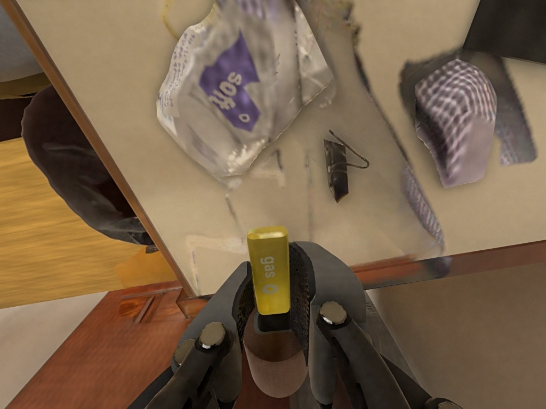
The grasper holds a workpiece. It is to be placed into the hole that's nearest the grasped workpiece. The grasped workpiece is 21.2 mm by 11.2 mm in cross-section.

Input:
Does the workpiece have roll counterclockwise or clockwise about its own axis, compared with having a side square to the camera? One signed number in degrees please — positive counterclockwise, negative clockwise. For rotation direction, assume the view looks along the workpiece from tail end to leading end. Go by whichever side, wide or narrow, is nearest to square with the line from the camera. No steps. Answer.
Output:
-1.4
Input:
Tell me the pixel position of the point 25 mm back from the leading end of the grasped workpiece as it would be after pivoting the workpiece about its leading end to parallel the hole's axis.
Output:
(271, 281)
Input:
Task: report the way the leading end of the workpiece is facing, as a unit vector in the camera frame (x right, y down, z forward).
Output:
[0.06, 0.89, 0.44]
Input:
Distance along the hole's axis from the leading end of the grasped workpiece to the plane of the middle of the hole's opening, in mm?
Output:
3.0 mm
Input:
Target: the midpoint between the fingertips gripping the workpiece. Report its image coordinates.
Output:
(270, 263)
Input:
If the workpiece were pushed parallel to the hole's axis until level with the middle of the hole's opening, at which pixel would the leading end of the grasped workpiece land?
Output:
(274, 310)
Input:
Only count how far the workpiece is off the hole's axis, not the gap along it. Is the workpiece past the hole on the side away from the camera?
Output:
Yes
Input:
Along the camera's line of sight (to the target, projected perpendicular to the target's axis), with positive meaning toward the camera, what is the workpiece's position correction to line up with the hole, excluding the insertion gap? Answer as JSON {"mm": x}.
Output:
{"mm": 6.6}
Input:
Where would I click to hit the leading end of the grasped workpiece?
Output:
(274, 307)
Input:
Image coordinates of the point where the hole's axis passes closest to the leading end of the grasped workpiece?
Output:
(275, 317)
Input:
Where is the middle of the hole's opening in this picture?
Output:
(275, 320)
